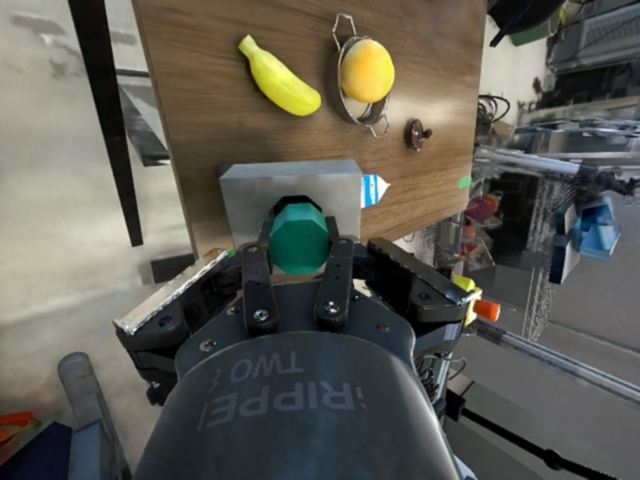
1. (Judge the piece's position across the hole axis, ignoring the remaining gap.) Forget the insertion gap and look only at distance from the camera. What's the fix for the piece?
Move it toward the camera.

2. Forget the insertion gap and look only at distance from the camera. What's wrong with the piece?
Too far from the camera.

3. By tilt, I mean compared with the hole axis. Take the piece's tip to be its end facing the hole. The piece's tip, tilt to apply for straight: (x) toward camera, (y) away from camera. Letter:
x

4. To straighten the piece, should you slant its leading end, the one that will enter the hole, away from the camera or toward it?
toward

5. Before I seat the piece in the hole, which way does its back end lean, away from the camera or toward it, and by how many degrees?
Toward the camera, by 6 degrees.

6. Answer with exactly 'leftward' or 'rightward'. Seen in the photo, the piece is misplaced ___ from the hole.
rightward
